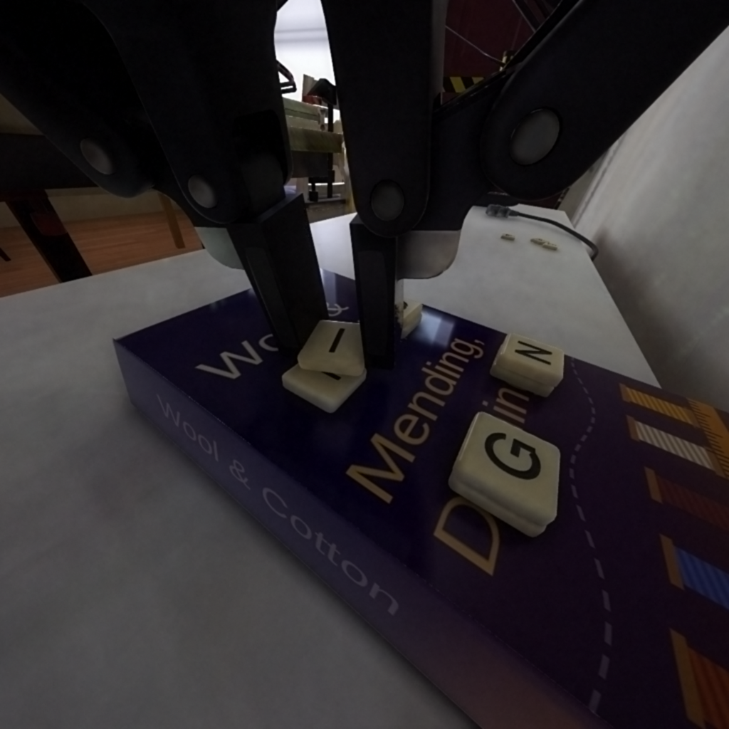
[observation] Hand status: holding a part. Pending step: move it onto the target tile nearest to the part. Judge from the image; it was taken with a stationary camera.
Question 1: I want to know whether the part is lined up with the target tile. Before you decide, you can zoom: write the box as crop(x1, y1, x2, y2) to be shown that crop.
crop(260, 260, 440, 440)
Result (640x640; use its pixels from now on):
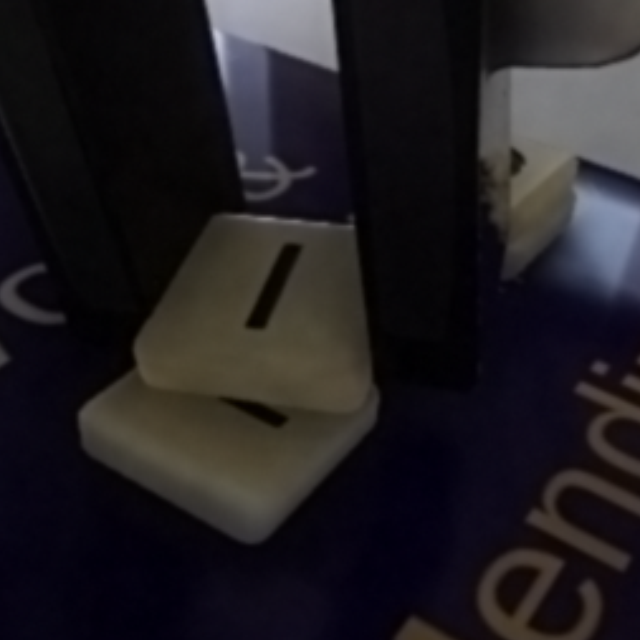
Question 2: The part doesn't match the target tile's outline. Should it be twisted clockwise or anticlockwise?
clockwise
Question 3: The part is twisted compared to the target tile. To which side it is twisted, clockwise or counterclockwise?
Counterclockwise
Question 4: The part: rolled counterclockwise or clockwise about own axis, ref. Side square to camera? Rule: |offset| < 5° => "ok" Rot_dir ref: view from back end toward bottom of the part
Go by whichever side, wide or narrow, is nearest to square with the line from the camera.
clockwise
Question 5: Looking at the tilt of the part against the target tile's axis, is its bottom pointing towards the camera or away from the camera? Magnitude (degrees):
away, 5°
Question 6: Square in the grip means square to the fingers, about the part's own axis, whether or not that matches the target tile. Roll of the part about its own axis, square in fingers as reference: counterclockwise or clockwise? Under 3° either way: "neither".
neither
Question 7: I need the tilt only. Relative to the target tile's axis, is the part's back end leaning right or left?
left
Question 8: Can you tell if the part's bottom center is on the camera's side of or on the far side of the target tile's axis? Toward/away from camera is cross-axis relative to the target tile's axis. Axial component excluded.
far side
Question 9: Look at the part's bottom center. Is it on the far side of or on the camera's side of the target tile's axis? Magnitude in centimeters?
far side, 0.53 cm
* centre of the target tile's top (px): (234, 396)
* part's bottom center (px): (281, 322)
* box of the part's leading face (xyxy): [136, 244, 411, 418]
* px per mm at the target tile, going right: 11.8
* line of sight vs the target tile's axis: 49°
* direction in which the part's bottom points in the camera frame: [0.06, 0.70, 0.71]
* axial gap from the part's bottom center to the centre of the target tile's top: 0.40 cm
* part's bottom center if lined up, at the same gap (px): (234, 359)
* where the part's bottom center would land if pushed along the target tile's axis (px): (279, 357)
